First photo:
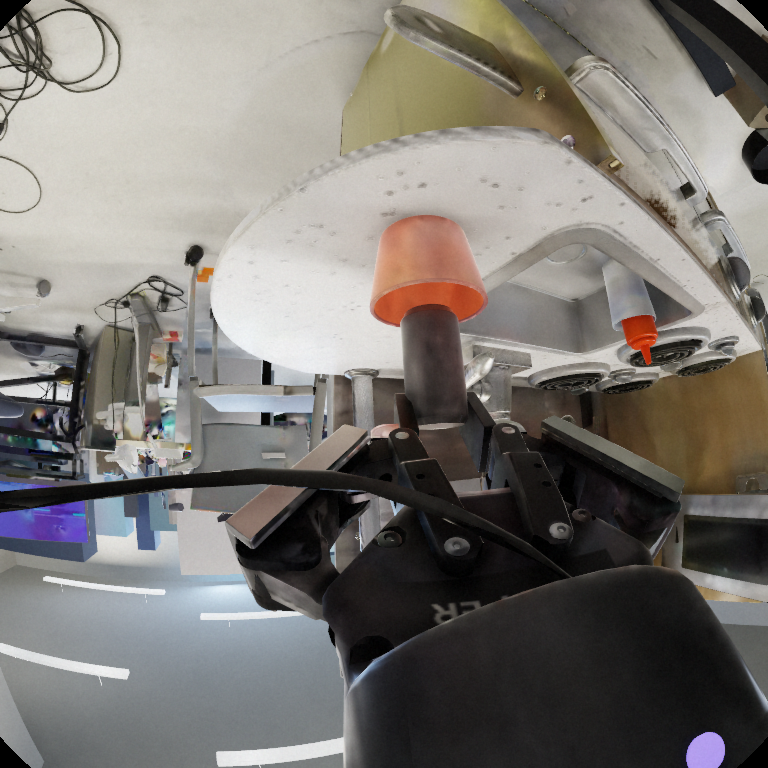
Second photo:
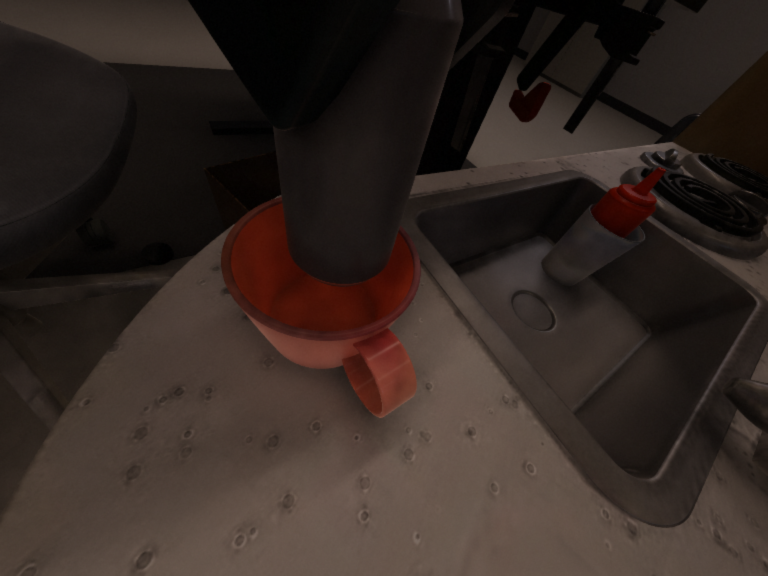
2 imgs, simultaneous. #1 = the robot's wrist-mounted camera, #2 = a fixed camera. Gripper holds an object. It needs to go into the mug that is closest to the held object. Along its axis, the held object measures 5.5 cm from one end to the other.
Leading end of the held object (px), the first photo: (428, 314)
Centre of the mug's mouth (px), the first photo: (429, 308)
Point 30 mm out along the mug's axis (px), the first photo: (434, 368)
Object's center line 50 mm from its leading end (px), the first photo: (437, 416)
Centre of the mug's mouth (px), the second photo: (330, 250)
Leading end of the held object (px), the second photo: (340, 254)
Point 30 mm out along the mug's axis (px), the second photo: (337, 150)
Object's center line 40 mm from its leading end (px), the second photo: (356, 90)
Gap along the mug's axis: 1.4 mm
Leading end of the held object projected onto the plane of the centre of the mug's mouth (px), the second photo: (339, 257)
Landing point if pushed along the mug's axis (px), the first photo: (428, 311)
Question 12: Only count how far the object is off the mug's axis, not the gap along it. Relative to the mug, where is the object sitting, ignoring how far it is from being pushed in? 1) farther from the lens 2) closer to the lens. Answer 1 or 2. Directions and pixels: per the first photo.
1
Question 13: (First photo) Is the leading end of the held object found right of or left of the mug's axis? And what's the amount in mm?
Left, 0.7 mm
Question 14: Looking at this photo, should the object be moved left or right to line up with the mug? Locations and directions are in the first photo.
It should be moved right.
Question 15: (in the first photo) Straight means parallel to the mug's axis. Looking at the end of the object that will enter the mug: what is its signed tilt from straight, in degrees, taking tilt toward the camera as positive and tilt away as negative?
-2°
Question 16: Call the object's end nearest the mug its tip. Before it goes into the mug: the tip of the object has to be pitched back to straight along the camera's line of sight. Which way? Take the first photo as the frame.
Toward the lens
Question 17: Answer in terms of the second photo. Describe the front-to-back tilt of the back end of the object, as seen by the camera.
Leaning away from the camera
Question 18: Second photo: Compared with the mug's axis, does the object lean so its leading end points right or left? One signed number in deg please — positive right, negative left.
+1
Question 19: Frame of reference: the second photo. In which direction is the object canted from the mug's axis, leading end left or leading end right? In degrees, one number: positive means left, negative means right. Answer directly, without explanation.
-1
